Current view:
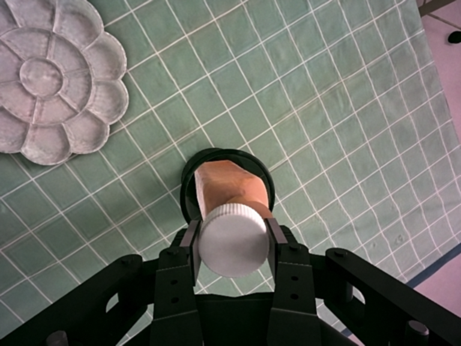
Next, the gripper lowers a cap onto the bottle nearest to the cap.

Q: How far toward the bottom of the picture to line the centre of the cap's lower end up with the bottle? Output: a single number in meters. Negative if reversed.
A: -0.002

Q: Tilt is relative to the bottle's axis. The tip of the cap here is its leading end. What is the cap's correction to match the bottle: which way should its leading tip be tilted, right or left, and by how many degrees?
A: Left, 12 degrees

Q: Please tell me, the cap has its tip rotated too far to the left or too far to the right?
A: Too far to the right.

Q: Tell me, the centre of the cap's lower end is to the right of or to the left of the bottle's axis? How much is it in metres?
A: Left, 0.012 m

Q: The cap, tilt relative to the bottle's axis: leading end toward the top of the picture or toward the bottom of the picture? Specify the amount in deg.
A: Up, 2 degrees
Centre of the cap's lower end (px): [233, 234]
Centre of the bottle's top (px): [249, 226]
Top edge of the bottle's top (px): [249, 200]
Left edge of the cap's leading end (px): [200, 234]
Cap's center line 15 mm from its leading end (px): [233, 246]
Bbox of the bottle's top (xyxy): [223, 201, 273, 251]
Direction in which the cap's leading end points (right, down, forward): [0.00, -0.20, 0.98]
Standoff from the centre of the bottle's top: 0.006 m
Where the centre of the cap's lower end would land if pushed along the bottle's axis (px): [231, 230]
